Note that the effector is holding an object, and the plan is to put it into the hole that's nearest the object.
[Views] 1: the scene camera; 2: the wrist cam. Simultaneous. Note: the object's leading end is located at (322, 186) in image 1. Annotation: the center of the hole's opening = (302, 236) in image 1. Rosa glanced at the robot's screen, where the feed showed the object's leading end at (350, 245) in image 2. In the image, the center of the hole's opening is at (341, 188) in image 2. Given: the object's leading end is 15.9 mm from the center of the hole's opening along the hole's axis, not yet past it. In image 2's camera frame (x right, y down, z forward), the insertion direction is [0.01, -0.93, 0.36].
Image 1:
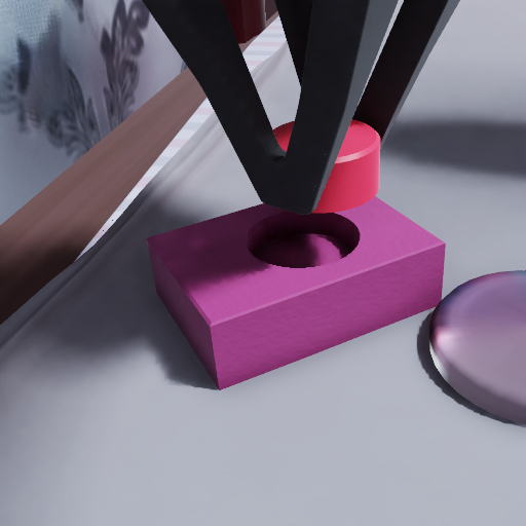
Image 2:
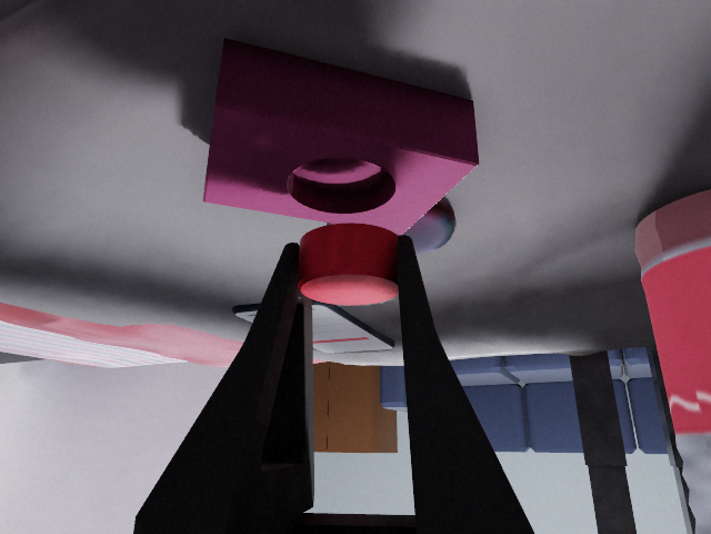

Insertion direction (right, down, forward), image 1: [0.08, 0.84, 0.54]
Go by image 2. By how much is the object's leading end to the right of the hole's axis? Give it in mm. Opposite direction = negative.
+3.2
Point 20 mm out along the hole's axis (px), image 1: (298, 171)
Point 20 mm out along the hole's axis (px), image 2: (339, 251)
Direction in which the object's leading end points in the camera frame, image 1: [0.07, 0.84, 0.53]
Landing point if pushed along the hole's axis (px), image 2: (351, 197)
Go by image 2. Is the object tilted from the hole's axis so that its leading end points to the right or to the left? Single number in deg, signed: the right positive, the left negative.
-1
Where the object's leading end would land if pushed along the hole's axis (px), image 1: (323, 237)
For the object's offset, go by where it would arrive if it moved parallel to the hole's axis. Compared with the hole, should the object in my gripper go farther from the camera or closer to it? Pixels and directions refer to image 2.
It should go closer to the camera.
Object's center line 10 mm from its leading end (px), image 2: (350, 277)
